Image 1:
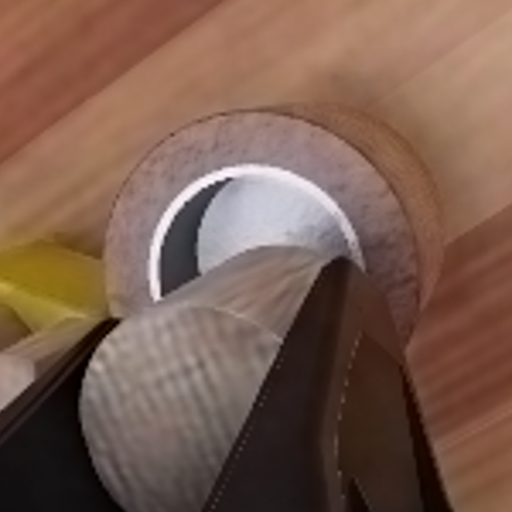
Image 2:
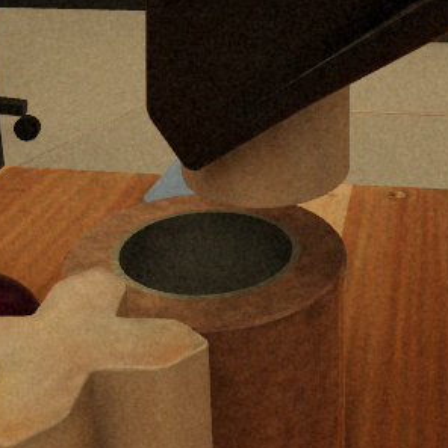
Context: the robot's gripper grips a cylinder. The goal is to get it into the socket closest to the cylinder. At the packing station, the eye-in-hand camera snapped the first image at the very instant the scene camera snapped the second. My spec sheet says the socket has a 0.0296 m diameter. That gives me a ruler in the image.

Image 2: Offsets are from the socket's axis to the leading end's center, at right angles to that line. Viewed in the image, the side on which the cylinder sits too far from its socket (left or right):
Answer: Right
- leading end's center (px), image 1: [287, 349]
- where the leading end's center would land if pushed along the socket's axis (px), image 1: [311, 323]
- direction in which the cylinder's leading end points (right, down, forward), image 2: [0.03, 0.93, 0.36]
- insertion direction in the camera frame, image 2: [0.01, 0.95, 0.30]
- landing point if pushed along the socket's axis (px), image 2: [267, 243]
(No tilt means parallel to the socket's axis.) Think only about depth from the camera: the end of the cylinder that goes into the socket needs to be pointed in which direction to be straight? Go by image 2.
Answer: Toward the camera
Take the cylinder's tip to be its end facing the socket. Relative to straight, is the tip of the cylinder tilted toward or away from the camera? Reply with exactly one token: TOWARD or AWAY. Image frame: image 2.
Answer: AWAY
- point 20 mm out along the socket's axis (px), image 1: [210, 308]
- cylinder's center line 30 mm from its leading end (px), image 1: [198, 434]
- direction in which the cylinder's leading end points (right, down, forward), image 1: [0.41, -0.07, 0.91]
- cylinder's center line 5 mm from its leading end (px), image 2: [264, 141]
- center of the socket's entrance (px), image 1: [253, 277]
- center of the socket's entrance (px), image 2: [206, 249]
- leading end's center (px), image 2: [265, 168]
